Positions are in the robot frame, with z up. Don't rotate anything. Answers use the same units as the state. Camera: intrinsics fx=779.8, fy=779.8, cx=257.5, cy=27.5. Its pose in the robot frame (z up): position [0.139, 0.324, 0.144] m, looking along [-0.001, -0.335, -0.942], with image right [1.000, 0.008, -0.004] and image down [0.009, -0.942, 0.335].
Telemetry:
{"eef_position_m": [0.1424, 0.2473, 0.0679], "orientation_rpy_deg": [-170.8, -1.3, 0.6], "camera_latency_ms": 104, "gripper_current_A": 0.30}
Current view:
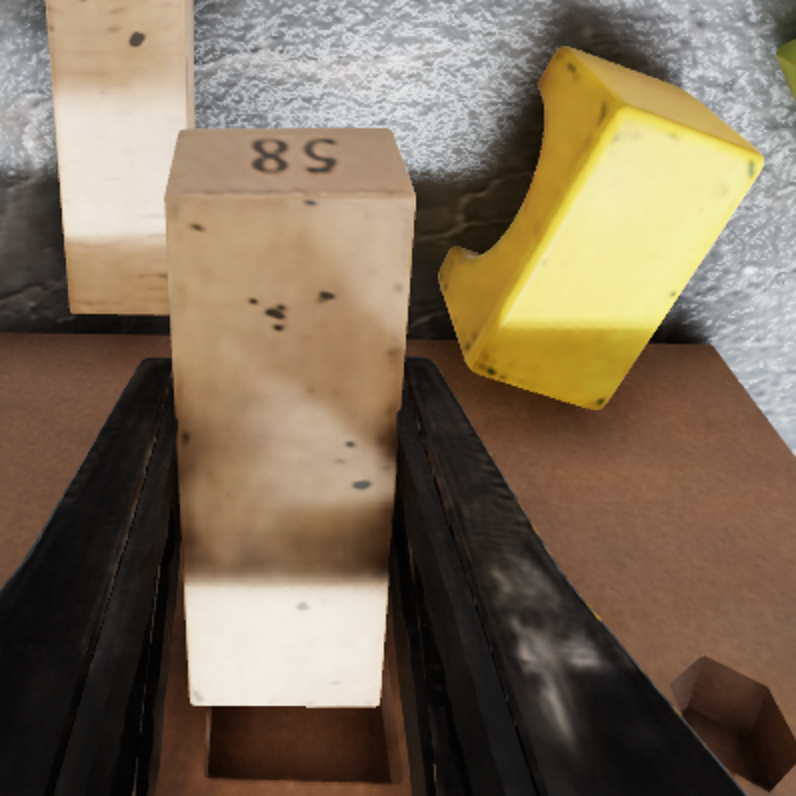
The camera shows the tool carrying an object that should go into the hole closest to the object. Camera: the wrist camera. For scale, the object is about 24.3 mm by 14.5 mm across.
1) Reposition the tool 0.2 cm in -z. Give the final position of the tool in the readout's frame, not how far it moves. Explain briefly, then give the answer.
Now at [0.1424, 0.2473, 0.0679]
Move by [0.0000, 0.0000, -0.0020]
x: 0.1424 + 0.0000 = 0.1424
y: 0.2473 + 0.0000 = 0.2473
z: 0.0679 - 0.0020 = 0.0659
Answer: [0.1424, 0.2473, 0.0659]
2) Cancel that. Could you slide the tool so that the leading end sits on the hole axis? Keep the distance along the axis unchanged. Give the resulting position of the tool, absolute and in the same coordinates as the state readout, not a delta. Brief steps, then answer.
Now at [0.1424, 0.2473, 0.0679]
Move by [0.0026, 0.0000, 0.0017]
x: 0.1424 + 0.0026 = 0.1450
y: 0.2473 + 0.0000 = 0.2473
z: 0.0679 + 0.0017 = 0.0696
Answer: [0.1450, 0.2473, 0.0696]
